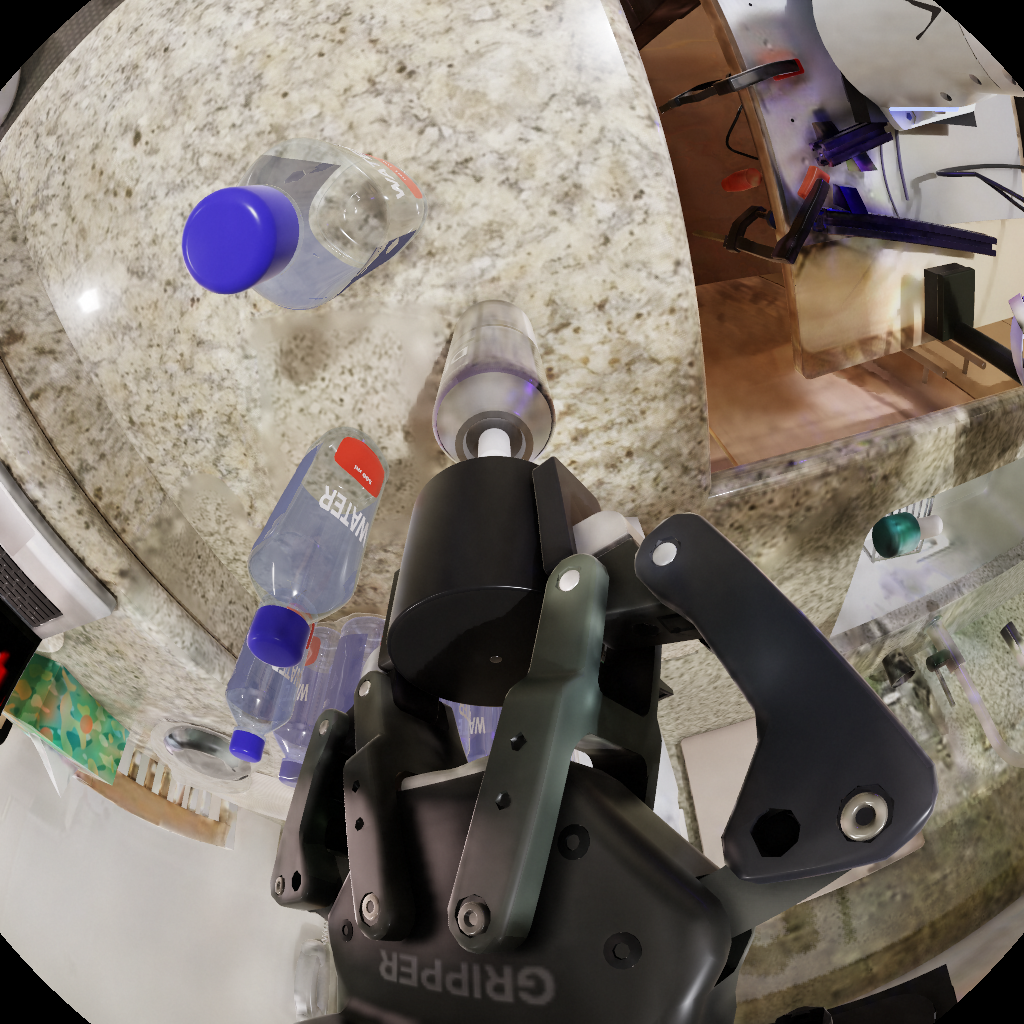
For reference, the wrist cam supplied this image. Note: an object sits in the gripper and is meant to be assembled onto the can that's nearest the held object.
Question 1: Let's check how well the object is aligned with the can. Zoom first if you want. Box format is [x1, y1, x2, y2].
[330, 360, 610, 640]
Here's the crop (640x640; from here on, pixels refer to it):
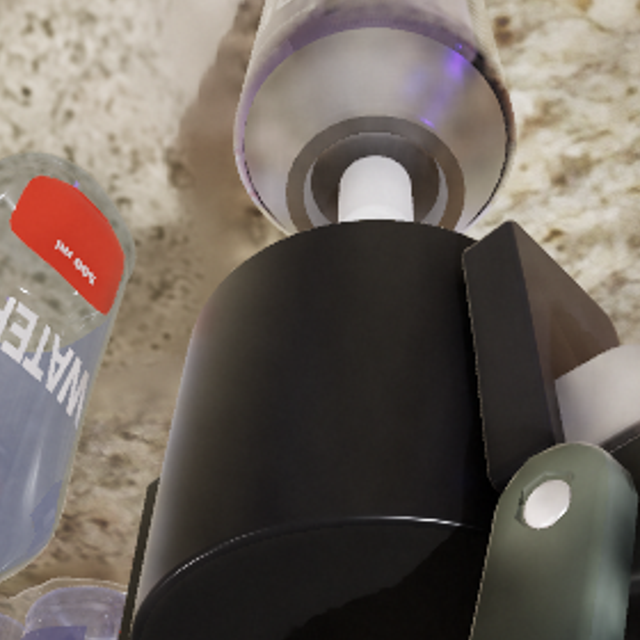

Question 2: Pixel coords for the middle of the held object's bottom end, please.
[378, 382]

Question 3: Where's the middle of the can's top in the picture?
[375, 241]

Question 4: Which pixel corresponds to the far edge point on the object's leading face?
[380, 511]

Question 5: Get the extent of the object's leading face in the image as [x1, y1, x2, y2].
[187, 218, 570, 511]

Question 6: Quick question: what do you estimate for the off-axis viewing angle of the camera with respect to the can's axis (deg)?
33 deg

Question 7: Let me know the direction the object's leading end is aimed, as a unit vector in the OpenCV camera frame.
[-0.03, -0.63, 0.78]

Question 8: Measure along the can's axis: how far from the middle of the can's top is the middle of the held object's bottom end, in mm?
30 mm

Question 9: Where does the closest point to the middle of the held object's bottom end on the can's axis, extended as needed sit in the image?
[377, 367]

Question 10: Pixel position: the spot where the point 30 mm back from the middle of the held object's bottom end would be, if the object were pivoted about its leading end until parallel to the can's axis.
[381, 555]

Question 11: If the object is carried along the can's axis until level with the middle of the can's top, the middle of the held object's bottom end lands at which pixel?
[377, 255]

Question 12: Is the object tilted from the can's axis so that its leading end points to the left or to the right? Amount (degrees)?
Right, 1 deg

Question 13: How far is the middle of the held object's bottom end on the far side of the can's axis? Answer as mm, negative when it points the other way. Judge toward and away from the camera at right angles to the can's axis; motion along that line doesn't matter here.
3
